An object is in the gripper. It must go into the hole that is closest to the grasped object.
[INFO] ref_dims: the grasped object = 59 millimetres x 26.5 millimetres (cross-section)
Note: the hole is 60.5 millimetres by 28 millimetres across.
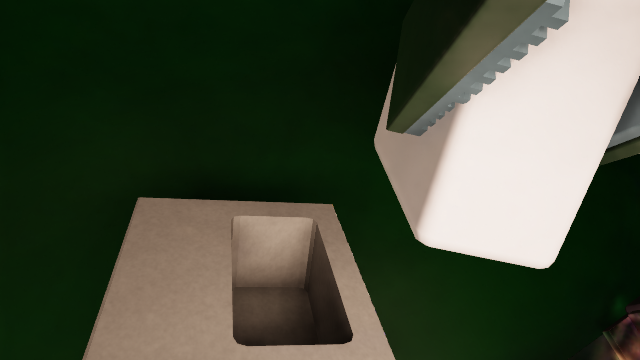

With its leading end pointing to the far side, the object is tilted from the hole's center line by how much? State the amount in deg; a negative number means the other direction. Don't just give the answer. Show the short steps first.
If it were straight, the object would be seen about 67° from end-on
It's seen about 72° from end-on
Its tail end leans 72 - 67 = 5° to the far side, so its leading end points to the near side
Final answer: -5
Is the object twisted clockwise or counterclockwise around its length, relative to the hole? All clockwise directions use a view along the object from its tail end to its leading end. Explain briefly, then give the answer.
Across its leading end, its midline runs from (388,187) to (492,209)
Matched to the hole, that would run from (390,190) to (489,206)
So it's rolled about 8° clockwise
Final answer: clockwise
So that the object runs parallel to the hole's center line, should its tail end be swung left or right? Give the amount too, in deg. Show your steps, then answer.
Leading end at (441,198)
20 mm back along its center line: (471,115)
If it were straight, that would be at (461,114)
The difference has a component of 10.2 px right
At about 4.77 px/mm, that's 10.2 / 4.77 = 2.1 mm
Its tail end leans asin(2.1 / 20) = 6° that way, so its leading end points left
Final answer: left, 6°
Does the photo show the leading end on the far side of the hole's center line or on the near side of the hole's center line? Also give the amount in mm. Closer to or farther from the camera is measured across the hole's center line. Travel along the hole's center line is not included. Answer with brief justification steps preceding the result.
Leading end at (441,198), hole at (282,268)
Gap along the axis ≈ 33.2 mm
Pushed straight in, it lands at (413,315)
Its miss has a component of 22.0 px to the near side
Scale that way ≈ 2.21 px/mm
Offset = 22.0 / 2.21 = 10.0 mm
Final answer: near side, 10.0 mm
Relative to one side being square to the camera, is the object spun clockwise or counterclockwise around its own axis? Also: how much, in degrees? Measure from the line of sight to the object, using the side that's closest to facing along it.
counterclockwise, 21°
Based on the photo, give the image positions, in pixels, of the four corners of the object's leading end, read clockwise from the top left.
(372,148), (457,167), (549,276), (415,250)
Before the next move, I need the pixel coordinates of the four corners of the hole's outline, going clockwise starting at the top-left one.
(230,215), (315,217), (356,344), (233,346)
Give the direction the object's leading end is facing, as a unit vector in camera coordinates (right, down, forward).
[-0.24, 0.91, 0.34]
